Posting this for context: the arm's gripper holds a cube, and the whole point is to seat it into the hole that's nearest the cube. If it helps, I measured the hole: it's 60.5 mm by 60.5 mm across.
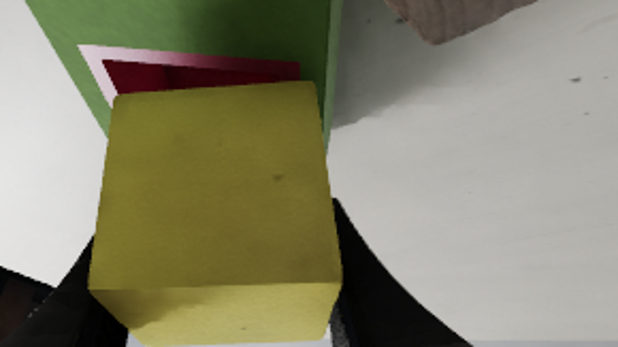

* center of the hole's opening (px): x=201, y=122
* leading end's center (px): x=221, y=144
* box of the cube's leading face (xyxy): [112, 78, 314, 192]
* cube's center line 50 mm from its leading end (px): x=223, y=285
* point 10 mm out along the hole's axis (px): x=194, y=144
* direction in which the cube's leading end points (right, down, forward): [0.00, -0.85, 0.53]
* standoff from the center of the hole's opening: 11.6 mm
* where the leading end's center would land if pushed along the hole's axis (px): x=228, y=117

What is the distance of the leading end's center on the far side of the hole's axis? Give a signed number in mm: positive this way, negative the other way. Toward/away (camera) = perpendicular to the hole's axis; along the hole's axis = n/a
-8.0

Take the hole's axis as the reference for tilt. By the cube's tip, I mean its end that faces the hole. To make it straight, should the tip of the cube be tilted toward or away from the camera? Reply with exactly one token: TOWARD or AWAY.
TOWARD

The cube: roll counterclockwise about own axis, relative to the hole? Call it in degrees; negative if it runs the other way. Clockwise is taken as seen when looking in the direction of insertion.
-2

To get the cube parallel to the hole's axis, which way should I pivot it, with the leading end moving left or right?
right

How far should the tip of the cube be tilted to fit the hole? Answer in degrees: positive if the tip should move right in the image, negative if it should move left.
+13°

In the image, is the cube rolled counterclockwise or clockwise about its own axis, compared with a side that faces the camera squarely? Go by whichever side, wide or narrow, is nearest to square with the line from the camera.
counterclockwise
